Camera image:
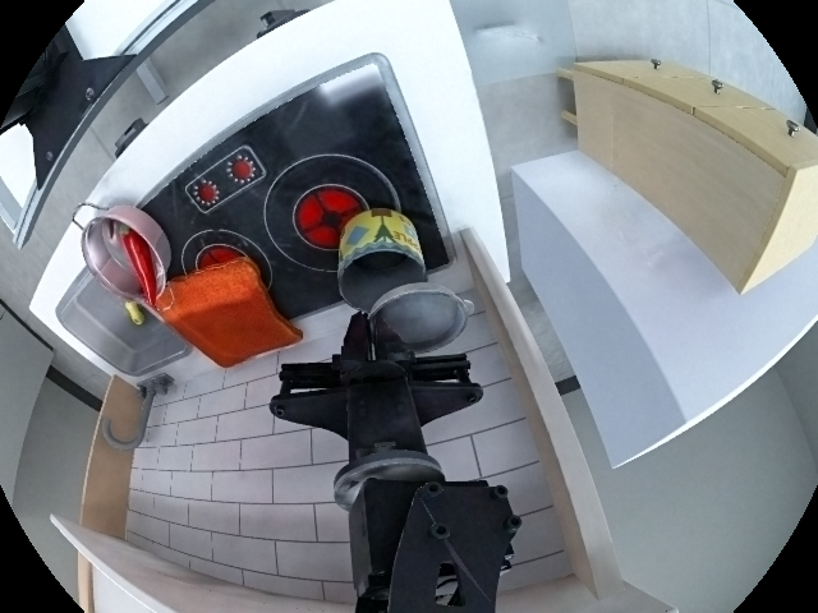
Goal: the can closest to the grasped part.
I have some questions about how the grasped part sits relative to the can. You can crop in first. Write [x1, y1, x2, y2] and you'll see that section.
[300, 170, 500, 370]
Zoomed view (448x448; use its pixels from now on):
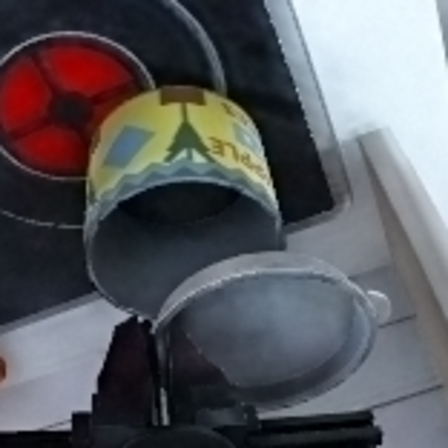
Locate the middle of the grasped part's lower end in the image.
(258, 324)
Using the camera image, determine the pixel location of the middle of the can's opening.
(185, 256)
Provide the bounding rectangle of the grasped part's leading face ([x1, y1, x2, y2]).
[156, 251, 357, 382]
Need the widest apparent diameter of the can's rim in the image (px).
189 px
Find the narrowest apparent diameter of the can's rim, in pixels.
136 px
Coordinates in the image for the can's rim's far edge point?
(197, 318)
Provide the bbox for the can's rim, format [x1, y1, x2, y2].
[90, 181, 278, 319]
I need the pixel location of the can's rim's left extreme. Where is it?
(92, 271)
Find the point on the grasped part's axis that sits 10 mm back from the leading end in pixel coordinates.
(264, 351)
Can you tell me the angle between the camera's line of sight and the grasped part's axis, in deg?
51 degrees
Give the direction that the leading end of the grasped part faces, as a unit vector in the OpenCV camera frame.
[-0.13, -0.75, 0.65]
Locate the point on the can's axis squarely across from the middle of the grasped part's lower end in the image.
(193, 327)
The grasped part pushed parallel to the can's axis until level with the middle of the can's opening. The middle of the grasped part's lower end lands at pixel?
(245, 254)
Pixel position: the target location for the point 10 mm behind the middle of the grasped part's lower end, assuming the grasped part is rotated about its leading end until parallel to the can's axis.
(264, 351)
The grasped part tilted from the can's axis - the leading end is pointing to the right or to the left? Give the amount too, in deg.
0 degrees
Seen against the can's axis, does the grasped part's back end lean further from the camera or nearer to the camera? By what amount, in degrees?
further, 1 degree
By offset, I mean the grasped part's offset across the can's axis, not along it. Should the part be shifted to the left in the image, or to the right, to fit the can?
It should be shifted to the left.
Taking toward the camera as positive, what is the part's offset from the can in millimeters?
-3.0 mm
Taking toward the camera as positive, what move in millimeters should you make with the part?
3.0 mm
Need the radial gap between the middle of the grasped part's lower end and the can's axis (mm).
18.7 mm
